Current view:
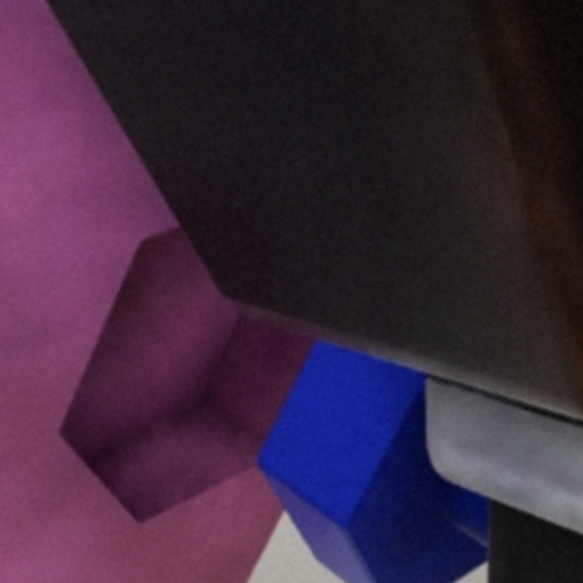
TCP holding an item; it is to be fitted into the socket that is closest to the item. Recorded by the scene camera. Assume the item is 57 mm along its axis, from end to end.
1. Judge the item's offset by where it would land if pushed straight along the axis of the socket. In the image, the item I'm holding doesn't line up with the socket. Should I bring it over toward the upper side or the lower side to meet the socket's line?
lower

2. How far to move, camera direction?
3.4 mm away from the camera.

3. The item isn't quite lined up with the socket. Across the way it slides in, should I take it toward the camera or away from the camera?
away
